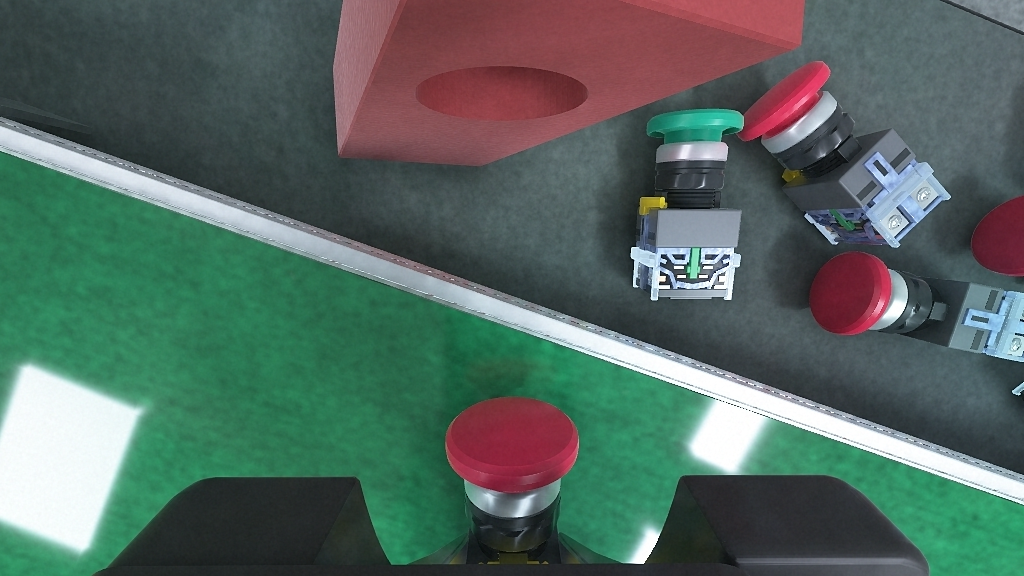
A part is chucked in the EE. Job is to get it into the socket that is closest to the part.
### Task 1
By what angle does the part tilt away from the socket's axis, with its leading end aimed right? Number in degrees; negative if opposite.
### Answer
0
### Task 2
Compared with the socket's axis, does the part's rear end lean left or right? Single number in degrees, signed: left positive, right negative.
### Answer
0
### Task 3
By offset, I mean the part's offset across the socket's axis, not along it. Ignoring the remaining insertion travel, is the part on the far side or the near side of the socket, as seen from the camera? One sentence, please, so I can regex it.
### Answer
It is on the far side.
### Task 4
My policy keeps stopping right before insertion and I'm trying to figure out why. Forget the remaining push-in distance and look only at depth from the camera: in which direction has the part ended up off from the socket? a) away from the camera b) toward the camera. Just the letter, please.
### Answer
a
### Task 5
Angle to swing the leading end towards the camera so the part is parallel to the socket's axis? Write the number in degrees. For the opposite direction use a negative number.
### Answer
-7
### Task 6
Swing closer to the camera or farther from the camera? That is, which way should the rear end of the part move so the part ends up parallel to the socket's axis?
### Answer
closer
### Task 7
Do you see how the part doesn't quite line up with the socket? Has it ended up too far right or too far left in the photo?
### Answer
It's ended up too far right.
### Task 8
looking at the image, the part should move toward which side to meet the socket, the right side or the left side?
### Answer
the left side
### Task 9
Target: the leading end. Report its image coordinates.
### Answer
(511, 422)
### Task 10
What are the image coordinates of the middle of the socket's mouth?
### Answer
(501, 98)
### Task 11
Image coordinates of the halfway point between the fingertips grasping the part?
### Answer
(509, 544)
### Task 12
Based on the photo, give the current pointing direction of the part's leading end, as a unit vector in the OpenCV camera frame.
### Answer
[-0.01, -0.97, -0.25]
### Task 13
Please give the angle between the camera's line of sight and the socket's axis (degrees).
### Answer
74
